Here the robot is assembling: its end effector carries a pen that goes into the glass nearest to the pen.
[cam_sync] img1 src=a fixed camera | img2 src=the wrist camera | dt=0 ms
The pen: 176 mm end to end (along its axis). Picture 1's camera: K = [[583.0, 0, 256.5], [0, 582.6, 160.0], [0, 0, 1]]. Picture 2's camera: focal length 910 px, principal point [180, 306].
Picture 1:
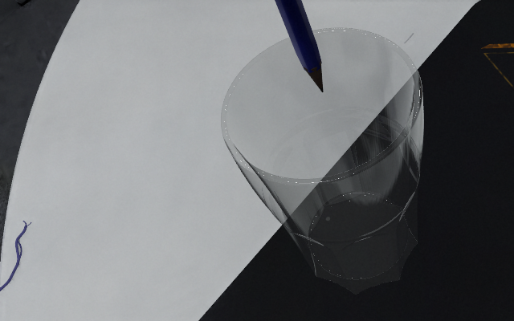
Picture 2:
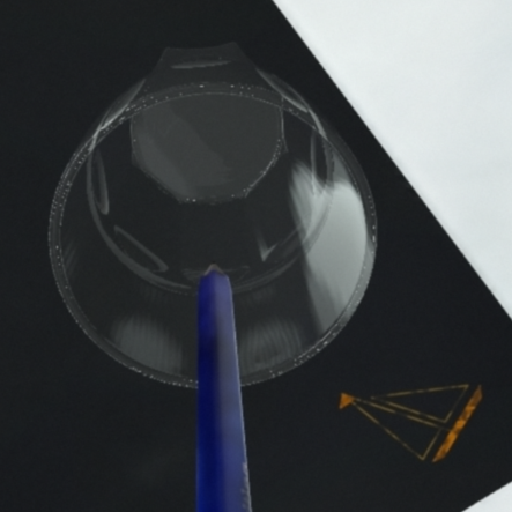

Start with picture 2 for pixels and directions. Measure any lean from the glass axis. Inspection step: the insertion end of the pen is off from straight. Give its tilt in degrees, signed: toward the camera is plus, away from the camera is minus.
-3°
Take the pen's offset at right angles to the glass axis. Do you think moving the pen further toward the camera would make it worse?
No
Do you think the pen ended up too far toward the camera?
No
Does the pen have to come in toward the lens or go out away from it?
in
